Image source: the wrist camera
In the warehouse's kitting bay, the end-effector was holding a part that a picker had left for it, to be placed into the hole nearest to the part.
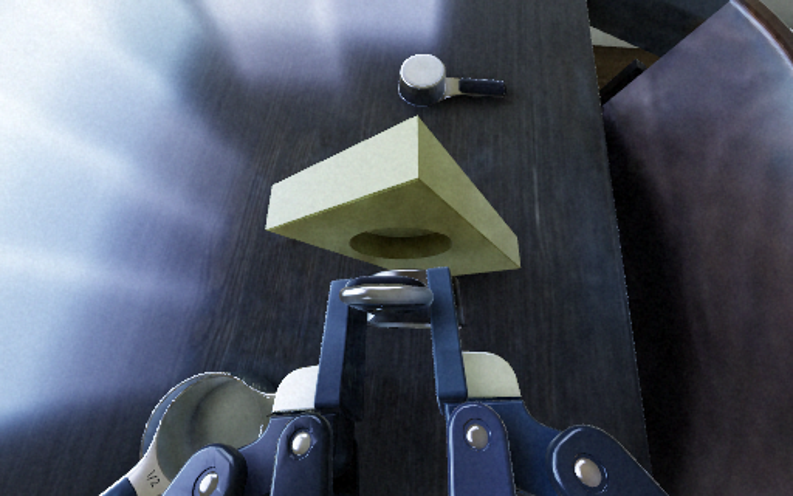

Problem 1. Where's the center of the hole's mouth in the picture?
(400, 246)
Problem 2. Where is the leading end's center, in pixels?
(410, 279)
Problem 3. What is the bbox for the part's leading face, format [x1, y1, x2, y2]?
[363, 267, 457, 287]
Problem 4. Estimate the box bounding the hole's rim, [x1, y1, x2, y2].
[348, 227, 452, 259]
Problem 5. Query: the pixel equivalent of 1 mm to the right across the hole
1.6
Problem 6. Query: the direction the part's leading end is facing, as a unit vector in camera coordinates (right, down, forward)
[0.02, -0.95, 0.31]
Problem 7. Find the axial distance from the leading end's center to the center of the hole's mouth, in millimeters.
20 mm
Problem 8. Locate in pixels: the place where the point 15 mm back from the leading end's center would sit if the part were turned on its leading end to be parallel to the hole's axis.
(410, 304)
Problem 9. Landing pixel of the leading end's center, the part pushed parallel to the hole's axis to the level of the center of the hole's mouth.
(409, 247)
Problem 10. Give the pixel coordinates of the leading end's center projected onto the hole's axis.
(400, 278)
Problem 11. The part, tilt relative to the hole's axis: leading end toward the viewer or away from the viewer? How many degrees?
Away, 1 degree
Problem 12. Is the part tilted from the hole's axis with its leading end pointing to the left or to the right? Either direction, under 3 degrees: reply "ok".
ok
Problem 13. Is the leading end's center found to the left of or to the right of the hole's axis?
Right
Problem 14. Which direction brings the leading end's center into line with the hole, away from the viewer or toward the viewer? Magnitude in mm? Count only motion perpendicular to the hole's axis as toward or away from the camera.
Hard to tell from this view: probably between 13 mm toward and 1 mm away. A closer look or another angle would help.
